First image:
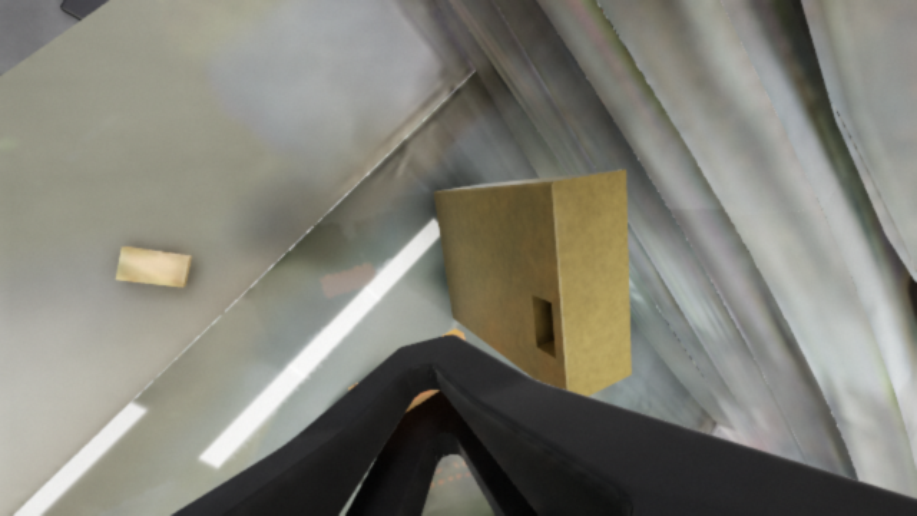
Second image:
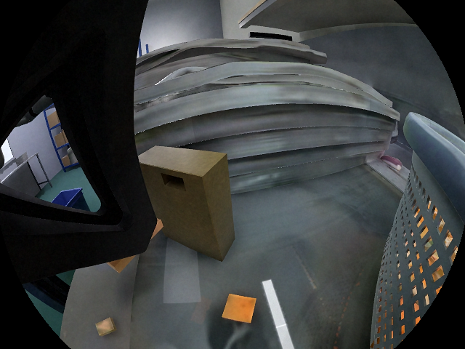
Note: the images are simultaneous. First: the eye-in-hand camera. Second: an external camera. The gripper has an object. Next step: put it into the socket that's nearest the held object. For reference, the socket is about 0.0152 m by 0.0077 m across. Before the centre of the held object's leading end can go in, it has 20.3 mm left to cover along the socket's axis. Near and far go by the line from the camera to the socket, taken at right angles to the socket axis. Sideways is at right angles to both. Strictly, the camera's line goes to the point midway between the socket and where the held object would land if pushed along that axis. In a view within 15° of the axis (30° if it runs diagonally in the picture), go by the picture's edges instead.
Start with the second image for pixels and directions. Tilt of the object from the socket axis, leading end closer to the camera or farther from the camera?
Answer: Farther
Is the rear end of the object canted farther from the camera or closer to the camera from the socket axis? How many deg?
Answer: Closer, 11°
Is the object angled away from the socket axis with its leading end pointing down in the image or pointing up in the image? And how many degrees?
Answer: Down, 2°
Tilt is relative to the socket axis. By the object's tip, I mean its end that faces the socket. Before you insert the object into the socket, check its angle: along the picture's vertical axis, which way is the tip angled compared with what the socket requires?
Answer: Down
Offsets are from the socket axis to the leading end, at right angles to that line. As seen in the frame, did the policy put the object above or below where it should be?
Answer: Below
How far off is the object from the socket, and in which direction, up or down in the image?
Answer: 6.5 mm down
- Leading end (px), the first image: [464, 350]
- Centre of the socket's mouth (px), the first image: [543, 326]
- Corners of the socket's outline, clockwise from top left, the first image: [531, 294], [551, 302], [555, 358], [536, 347]
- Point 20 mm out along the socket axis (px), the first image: [476, 351]
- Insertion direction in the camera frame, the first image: [0.90, -0.22, 0.39]
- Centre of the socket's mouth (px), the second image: [173, 182]
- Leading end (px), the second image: [152, 219]
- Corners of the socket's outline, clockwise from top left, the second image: [160, 172], [182, 178], [186, 191], [164, 185]
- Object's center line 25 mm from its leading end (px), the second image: [113, 257]
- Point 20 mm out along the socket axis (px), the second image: [144, 207]
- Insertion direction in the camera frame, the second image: [0.41, -0.51, 0.76]
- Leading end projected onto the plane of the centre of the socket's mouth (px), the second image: [179, 193]
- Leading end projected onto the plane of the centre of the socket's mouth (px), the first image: [529, 326]
